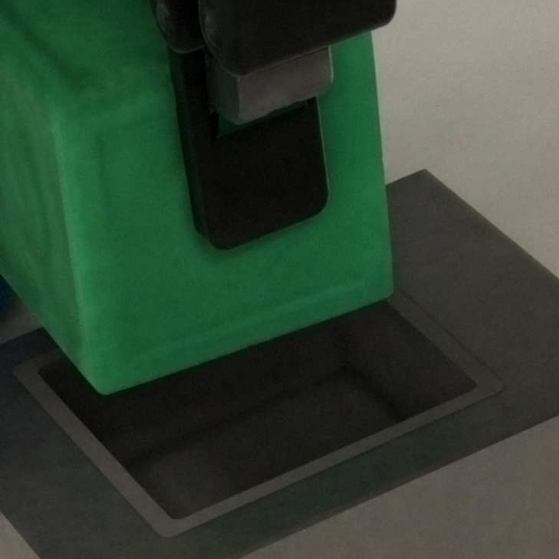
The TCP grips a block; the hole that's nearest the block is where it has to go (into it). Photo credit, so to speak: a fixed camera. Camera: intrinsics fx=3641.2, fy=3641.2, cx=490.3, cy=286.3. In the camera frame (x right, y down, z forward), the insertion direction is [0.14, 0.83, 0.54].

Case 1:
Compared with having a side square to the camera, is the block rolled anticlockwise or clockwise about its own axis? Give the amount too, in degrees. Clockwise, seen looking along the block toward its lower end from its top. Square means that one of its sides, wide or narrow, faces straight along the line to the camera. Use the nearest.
20° anticlockwise
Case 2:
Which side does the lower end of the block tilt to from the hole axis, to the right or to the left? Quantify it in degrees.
4° left
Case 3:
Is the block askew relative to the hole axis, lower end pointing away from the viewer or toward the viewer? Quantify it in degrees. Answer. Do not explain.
1° away
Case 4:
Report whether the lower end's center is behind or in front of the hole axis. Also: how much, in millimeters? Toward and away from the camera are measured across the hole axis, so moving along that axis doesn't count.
15 mm behind
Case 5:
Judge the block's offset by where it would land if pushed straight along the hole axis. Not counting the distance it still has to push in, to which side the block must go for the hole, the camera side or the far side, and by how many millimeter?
To the camera side, 15 mm.
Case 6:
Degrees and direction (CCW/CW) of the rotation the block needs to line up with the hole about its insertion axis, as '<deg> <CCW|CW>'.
2 CCW
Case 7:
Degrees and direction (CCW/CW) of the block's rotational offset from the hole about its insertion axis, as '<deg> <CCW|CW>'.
2 CW
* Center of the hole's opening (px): [253, 377]
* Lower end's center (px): [185, 276]
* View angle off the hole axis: 57°
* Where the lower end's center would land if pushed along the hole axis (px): [199, 338]
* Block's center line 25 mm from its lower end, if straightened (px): [158, 150]
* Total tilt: 4°
